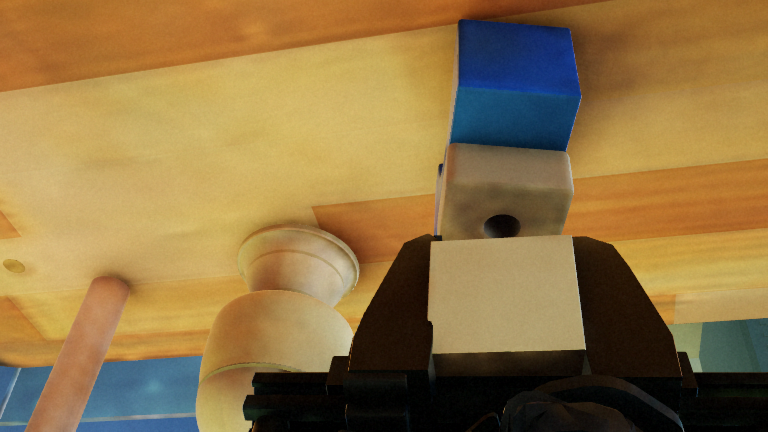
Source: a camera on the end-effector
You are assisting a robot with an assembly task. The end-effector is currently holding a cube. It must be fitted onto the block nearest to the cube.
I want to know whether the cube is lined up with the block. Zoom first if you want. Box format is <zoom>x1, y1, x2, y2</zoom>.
<zoom>390, 92, 730, 432</zoom>
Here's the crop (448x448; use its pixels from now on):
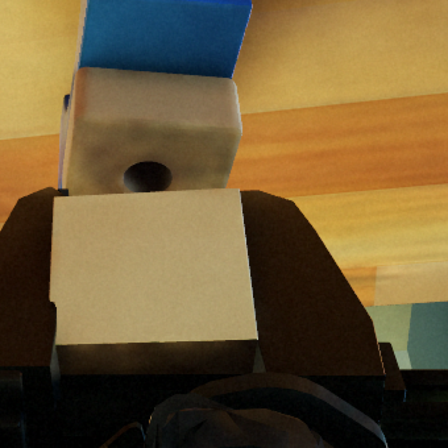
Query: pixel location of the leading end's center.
[149, 248]
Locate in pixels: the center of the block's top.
[147, 178]
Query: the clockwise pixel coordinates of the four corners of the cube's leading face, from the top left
[53, 196], [239, 186], [237, 296], [71, 301]
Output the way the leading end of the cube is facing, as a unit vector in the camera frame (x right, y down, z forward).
[0.07, -0.72, 0.69]
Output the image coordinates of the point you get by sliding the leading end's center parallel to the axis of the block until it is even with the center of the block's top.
[145, 162]
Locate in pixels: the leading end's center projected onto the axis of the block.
[151, 264]
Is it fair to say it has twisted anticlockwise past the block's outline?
Yes
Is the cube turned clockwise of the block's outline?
No.
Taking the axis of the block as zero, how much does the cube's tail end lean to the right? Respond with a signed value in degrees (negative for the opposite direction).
0
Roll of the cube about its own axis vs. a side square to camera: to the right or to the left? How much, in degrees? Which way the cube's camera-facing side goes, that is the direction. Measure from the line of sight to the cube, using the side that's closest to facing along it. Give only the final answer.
Left, 1 deg
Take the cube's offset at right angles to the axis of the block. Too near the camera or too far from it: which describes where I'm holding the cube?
Too near the camera.
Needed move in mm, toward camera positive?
-4 mm
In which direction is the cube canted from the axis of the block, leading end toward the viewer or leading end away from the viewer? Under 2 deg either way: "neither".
neither
